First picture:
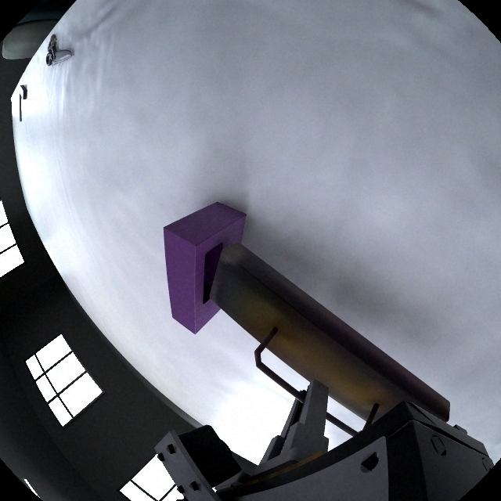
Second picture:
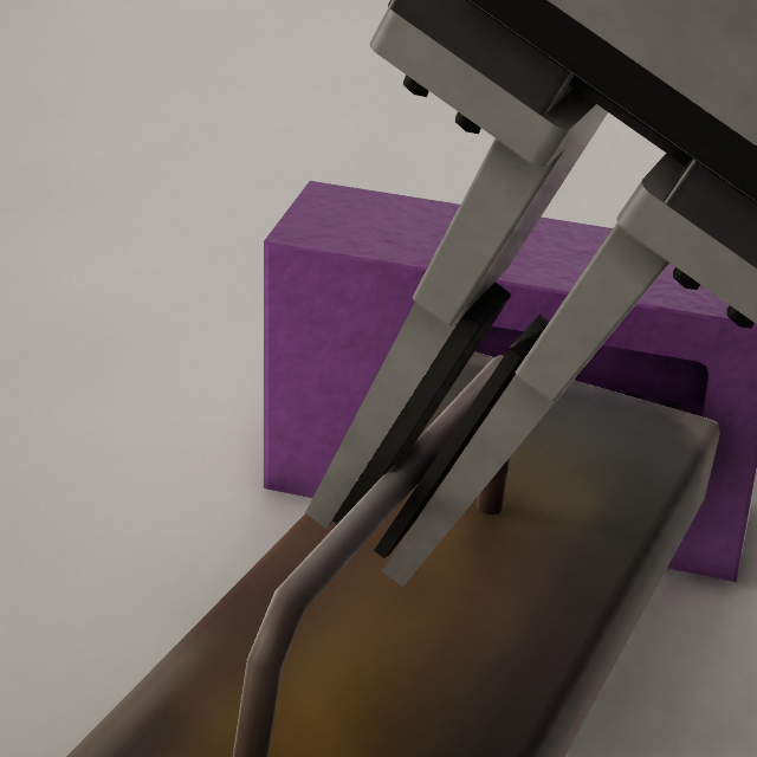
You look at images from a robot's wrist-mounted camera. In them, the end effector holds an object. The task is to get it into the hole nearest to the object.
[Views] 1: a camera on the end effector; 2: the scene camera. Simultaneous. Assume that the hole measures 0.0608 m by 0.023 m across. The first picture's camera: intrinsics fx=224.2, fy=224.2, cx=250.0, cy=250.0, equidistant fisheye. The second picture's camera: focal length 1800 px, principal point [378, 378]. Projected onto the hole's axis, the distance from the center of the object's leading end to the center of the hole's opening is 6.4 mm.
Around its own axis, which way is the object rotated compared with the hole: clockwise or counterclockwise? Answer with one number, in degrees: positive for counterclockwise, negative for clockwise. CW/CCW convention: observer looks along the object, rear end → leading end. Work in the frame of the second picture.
-3
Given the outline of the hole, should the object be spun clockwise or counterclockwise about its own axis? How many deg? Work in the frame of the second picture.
3 degrees counterclockwise
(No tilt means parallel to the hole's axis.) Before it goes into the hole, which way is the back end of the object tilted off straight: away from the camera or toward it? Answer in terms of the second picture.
The back end is tilted 6° toward the camera.
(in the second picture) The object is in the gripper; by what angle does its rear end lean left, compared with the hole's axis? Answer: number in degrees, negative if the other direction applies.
8
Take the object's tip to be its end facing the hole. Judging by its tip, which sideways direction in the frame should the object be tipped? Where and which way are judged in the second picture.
Left
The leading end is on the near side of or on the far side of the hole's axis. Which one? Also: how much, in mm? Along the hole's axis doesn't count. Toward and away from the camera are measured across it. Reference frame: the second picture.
3 mm to the far side
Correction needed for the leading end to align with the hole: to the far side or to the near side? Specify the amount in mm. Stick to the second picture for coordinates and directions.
3 mm to the near side
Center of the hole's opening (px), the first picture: [212, 275]
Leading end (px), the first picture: [221, 270]
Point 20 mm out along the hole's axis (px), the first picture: [231, 286]
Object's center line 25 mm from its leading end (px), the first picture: [243, 289]
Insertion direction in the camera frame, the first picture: [-0.84, -0.42, 0.33]
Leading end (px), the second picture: [583, 423]
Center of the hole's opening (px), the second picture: [564, 384]
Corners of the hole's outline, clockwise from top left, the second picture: [432, 315], [710, 363], [696, 454], [427, 404]
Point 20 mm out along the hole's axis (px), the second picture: [545, 432]
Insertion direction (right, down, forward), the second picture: [0.28, -0.50, 0.82]
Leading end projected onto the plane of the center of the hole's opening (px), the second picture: [589, 408]
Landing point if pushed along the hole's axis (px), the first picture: [216, 267]
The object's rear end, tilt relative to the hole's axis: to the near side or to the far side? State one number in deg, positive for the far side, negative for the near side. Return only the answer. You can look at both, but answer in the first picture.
0
